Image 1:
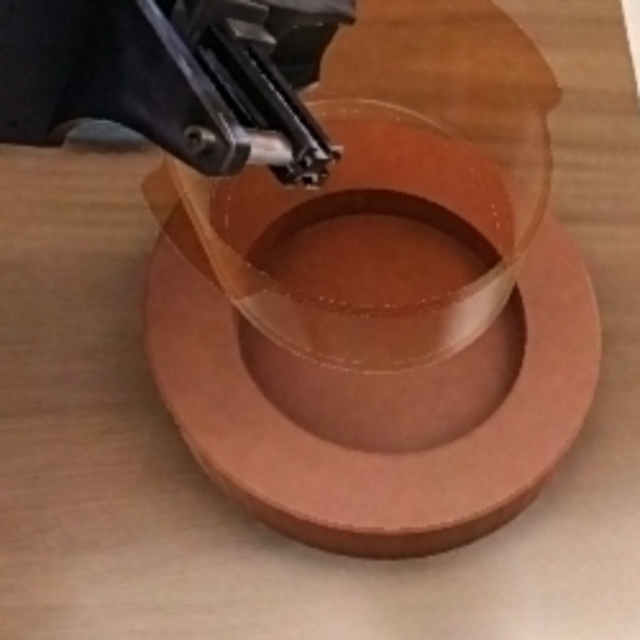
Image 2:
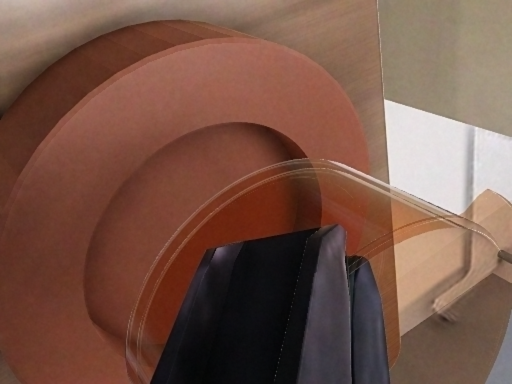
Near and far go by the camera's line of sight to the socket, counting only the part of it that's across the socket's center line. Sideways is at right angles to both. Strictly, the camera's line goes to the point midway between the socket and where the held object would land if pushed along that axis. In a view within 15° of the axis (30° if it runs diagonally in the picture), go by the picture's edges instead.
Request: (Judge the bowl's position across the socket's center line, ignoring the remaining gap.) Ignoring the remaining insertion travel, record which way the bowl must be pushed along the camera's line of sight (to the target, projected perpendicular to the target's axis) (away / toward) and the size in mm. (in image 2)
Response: Away, 7.7 mm
